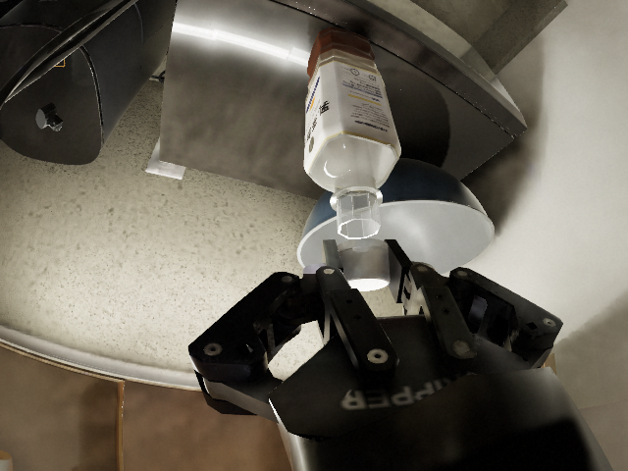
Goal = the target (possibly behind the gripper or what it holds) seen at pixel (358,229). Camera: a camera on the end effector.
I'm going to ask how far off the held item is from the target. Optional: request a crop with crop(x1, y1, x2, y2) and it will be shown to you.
crop(300, 200, 420, 320)
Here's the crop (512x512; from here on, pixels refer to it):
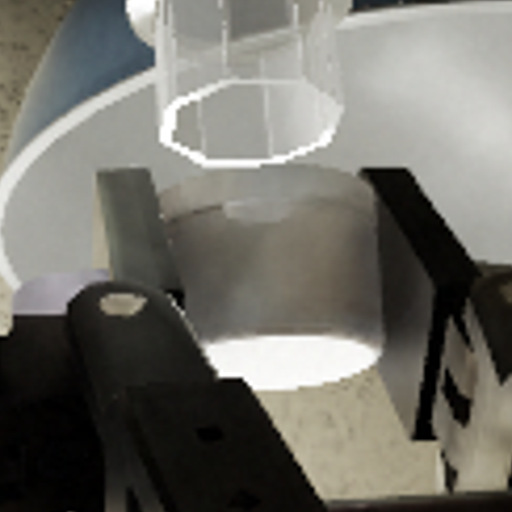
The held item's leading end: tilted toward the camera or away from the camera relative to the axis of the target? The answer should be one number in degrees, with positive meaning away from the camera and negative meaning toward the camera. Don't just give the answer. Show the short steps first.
If it were straight, the held item would be seen about 66° from end-on
It's seen about 69° from end-on
Its rear end leans 69 - 66 = 3° away from the camera, so its leading end points toward the camera
Final answer: -3
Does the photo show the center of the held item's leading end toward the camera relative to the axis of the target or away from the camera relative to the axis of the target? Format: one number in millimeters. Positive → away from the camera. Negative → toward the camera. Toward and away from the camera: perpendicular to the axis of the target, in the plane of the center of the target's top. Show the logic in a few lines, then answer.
Leading end at (258, 209), target at (250, 125)
Gap along the axis ≈ 13.0 mm
Pushed straight on, it lands at (251, 124)
Its miss has a component of 0.5 px toward the camera
Scale that way ≈ 3.41 px/mm
Offset = 0.5 / 3.41 = 0.1 mm
Final answer: -0.1
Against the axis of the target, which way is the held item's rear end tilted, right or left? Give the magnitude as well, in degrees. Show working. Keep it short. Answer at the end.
Leading end at (258, 209)
20 mm back along its center line: (269, 353)
If it were straight, that would be at (268, 351)
The difference has a component of 0.9 px right
At about 7.78 px/mm, that's 0.9 / 7.78 = 0.1 mm
Its rear end leans asin(0.1 / 20) = 0° that way
Final answer: 0 deg
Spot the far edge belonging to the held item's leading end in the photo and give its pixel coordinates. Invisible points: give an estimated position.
(261, 249)
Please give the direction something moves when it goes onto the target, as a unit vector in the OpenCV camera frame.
[0.00, -0.89, 0.46]
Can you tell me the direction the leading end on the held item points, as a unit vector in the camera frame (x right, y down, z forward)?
[-0.01, -0.91, 0.42]
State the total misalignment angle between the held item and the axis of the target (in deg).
3 deg
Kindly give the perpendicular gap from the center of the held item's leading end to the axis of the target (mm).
0.2 mm
